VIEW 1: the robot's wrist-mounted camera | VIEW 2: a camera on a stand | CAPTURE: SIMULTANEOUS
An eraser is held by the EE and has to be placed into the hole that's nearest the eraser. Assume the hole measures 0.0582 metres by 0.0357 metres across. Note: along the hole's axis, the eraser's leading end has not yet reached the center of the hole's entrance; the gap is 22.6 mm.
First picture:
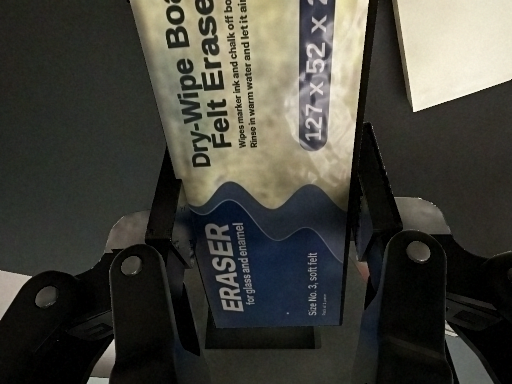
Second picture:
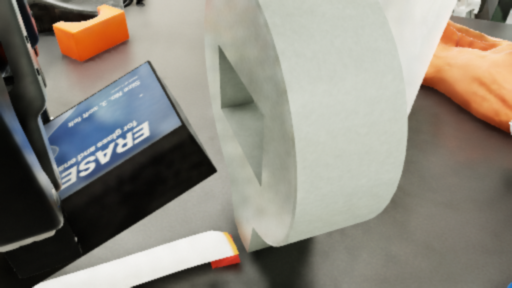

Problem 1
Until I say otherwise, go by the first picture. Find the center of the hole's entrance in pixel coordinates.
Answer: [260, 309]

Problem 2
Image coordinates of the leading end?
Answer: [277, 297]

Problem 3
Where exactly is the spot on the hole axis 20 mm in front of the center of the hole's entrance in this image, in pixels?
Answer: [261, 298]

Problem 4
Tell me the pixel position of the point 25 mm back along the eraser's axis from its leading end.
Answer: [274, 257]

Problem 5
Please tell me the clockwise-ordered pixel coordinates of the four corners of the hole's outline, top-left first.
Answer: [206, 274], [314, 275], [322, 349], [199, 349]

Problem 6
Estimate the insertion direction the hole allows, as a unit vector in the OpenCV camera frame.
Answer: [-0.01, 0.56, 0.83]

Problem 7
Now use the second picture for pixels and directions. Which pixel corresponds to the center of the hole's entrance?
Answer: [238, 111]

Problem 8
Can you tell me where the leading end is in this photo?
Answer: [182, 112]

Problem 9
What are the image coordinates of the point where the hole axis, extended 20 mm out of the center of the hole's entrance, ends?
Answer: [191, 120]

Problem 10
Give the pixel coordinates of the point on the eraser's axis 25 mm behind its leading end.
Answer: [130, 144]

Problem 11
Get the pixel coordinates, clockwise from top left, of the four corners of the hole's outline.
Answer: [217, 42], [264, 116], [261, 188], [221, 108]

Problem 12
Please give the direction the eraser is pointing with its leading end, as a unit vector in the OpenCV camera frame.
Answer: [0.84, -0.53, 0.07]

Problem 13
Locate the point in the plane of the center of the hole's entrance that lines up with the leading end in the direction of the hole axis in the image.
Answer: [233, 103]

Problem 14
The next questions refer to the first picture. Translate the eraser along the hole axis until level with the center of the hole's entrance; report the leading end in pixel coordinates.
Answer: [274, 309]

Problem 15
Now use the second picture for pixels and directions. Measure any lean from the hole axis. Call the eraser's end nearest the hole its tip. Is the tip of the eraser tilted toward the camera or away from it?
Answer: toward

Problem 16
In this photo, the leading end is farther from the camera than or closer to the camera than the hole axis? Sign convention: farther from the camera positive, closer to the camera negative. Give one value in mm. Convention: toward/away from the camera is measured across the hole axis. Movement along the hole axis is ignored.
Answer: 5.5

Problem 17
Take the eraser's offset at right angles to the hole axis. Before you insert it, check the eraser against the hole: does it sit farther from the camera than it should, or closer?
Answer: Farther

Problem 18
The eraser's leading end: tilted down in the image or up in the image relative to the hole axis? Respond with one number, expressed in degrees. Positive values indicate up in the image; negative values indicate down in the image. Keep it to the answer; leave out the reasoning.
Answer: 21

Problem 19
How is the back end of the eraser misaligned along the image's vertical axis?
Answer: Tilted down

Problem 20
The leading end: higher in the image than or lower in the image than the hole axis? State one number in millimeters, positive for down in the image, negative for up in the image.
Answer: -4.0

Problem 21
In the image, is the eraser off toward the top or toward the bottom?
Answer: Top

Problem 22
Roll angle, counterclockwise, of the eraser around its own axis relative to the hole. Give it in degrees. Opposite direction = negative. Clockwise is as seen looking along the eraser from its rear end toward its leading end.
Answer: -1

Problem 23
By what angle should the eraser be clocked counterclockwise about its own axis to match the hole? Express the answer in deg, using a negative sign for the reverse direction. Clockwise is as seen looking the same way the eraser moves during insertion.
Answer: 1
